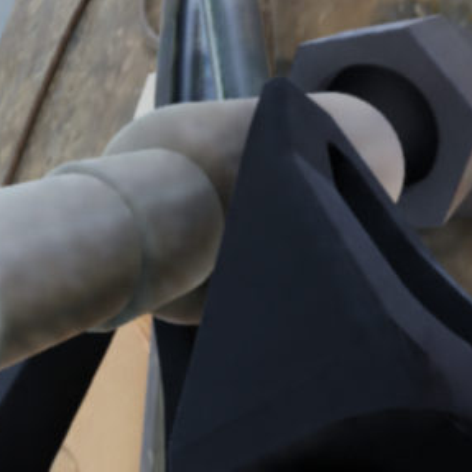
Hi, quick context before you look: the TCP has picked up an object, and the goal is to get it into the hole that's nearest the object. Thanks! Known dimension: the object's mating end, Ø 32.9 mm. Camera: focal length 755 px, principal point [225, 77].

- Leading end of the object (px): [334, 163]
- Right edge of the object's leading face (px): [405, 174]
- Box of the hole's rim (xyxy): [302, 64, 437, 202]
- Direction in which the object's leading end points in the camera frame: [0.45, 0.00, 0.89]
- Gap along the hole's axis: 11.6 mm
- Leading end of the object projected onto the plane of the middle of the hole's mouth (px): [352, 151]
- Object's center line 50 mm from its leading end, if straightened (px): [228, 236]

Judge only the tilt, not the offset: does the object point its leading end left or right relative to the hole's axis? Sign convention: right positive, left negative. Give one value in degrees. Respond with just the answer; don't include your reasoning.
-2

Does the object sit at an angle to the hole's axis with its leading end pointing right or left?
Left

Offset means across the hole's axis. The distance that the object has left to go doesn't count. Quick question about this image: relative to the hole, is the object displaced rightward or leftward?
It's displaced leftward.

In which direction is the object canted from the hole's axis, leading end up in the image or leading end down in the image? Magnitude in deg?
Down, 9°

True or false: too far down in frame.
True

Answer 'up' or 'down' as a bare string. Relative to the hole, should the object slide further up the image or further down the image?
up
